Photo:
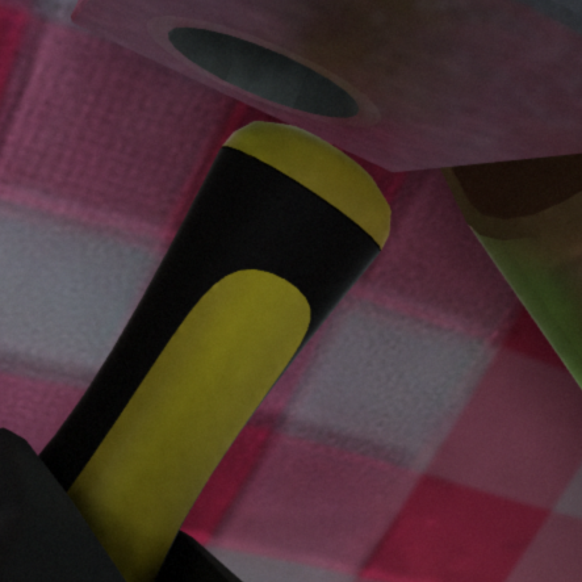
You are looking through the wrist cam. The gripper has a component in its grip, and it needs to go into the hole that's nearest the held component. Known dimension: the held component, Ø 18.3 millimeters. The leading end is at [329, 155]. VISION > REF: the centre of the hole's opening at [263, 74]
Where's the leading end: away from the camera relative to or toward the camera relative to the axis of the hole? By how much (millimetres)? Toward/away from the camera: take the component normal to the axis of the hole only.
away, 3 mm
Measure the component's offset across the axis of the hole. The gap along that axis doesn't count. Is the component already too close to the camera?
No
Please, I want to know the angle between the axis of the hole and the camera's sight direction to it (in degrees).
76.8°
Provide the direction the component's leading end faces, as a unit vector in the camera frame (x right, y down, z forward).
[0.54, -0.82, 0.18]
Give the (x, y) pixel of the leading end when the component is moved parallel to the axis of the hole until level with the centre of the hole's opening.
[345, 114]
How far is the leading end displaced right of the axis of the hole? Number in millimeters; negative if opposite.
9
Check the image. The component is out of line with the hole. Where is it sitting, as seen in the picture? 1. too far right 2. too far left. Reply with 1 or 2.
1
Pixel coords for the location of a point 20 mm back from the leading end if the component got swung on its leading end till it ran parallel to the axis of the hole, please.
[252, 349]
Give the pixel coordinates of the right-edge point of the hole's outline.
[358, 113]
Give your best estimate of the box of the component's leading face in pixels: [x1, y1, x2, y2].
[260, 107, 399, 200]
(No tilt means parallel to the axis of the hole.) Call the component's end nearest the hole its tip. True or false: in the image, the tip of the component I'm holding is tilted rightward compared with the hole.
True
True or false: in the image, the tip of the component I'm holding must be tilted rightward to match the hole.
False
